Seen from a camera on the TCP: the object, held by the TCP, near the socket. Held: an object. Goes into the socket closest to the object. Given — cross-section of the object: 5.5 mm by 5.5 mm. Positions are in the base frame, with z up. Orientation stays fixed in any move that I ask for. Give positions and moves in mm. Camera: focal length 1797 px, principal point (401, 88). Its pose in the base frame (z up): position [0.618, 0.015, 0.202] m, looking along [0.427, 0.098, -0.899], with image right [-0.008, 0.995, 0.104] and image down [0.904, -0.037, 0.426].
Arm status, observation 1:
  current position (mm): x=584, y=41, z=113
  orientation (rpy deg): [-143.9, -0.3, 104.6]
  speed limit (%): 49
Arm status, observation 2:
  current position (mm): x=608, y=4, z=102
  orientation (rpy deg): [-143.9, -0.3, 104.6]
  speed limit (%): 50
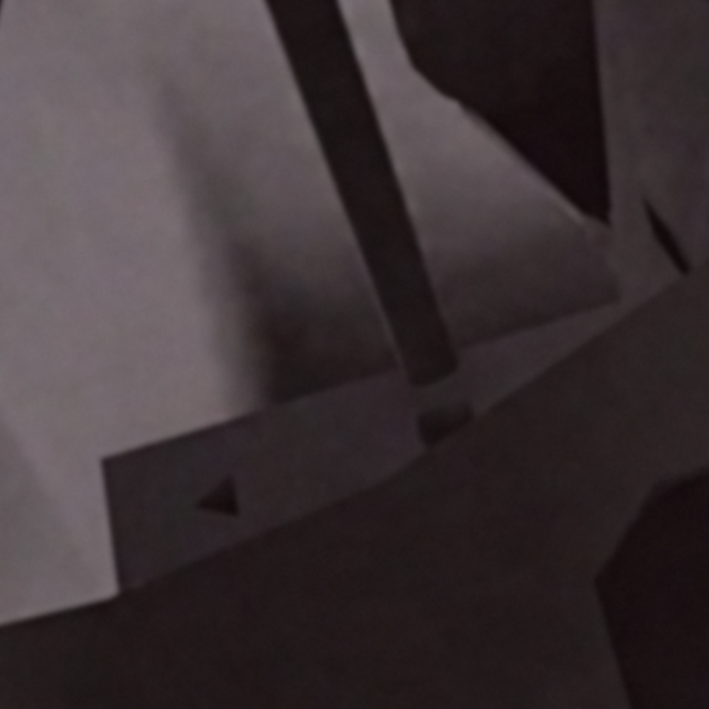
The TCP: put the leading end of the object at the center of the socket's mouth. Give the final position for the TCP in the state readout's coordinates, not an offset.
x=620, y=7, z=97
